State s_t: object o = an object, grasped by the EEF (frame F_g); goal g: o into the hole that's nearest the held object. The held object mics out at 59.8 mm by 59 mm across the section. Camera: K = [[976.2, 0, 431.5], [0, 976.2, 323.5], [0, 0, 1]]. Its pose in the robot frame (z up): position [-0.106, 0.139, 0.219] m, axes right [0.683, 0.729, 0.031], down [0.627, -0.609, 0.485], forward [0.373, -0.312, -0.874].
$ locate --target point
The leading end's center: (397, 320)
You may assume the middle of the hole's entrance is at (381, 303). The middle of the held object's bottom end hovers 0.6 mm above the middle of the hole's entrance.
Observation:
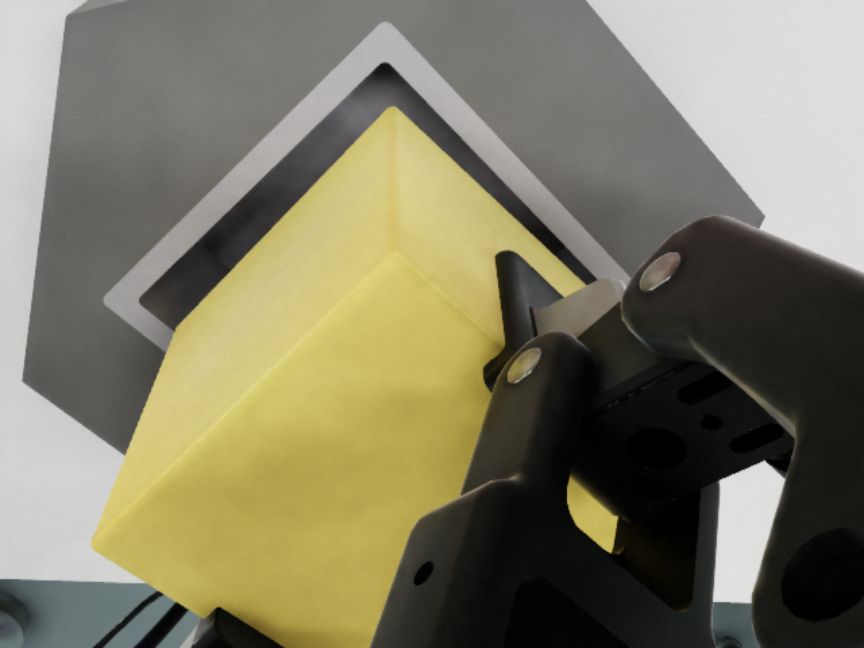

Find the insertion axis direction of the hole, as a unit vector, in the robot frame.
[0.00, 0.00, -1.00]
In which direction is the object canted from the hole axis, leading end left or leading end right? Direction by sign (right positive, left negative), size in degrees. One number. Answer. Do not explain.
0
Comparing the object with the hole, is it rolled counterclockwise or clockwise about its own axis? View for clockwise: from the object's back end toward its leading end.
Counterclockwise
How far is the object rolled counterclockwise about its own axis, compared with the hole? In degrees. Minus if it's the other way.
+2
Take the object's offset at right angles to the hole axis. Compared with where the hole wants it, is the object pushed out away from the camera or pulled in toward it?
Pushed out
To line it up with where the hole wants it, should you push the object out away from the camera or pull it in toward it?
Pull in
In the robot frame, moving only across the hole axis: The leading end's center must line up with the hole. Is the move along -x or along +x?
-x
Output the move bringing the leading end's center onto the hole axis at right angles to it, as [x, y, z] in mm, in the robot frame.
[-4.5, 0.2, 0.0]
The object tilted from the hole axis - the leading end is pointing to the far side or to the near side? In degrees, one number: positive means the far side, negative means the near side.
+1
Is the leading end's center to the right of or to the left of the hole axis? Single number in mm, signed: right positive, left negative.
+3.1
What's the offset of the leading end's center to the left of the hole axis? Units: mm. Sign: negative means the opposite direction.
-3.1
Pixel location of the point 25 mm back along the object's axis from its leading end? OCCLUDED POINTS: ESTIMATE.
(398, 391)
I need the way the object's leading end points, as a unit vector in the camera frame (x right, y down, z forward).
[-0.04, -0.48, 0.88]
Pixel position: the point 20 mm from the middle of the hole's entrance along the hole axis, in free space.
(379, 357)
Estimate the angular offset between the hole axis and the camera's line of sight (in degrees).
28
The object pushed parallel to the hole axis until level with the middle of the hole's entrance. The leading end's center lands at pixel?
(397, 319)
